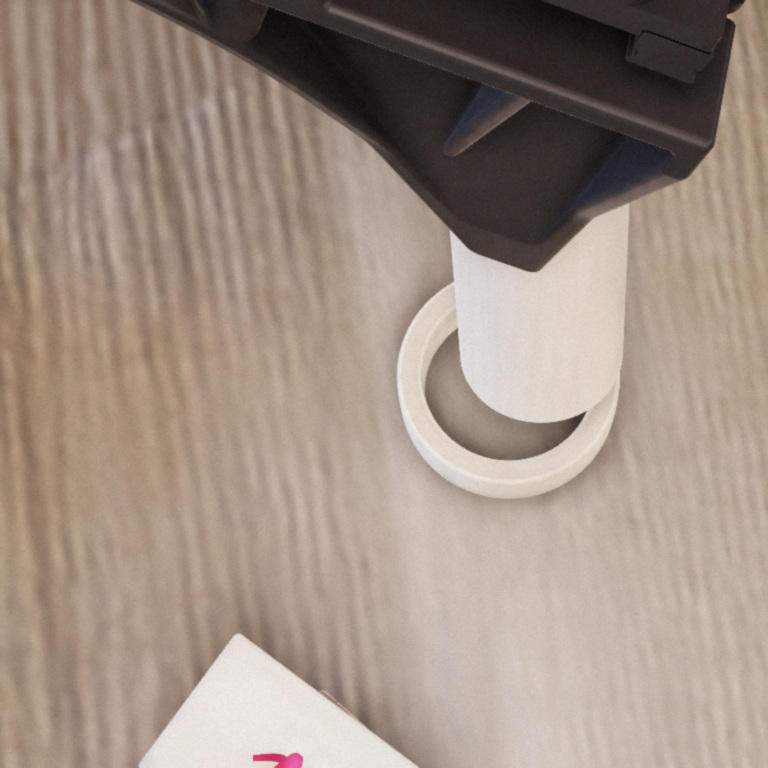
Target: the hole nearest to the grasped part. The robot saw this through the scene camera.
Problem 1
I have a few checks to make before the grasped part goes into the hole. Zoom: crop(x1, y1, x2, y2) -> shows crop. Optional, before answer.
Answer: crop(290, 110, 740, 560)
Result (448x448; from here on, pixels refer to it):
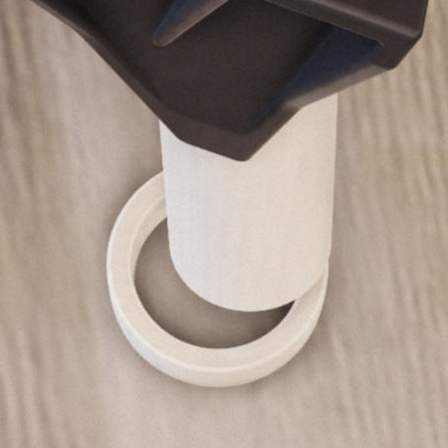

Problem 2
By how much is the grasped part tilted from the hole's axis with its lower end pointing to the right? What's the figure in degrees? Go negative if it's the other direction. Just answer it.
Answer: 1

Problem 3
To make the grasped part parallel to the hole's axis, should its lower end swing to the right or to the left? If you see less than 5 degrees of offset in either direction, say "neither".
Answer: neither

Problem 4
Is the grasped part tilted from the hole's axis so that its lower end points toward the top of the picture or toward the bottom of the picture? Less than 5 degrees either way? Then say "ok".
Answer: down

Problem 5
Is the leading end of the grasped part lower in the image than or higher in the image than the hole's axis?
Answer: higher

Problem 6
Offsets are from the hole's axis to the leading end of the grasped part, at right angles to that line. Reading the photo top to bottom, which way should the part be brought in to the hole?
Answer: Toward the bottom

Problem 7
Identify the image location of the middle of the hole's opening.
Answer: [216, 263]

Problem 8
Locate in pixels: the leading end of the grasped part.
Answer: [250, 240]

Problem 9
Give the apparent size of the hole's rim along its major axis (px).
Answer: 176 px

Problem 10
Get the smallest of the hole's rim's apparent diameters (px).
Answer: 171 px

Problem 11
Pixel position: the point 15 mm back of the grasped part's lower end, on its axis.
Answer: [249, 198]

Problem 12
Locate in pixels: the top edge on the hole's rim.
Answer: [215, 177]

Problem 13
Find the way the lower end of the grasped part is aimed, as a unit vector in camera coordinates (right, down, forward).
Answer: [0.07, 0.49, 0.87]

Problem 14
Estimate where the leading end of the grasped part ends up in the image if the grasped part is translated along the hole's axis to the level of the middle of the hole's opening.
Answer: [249, 253]
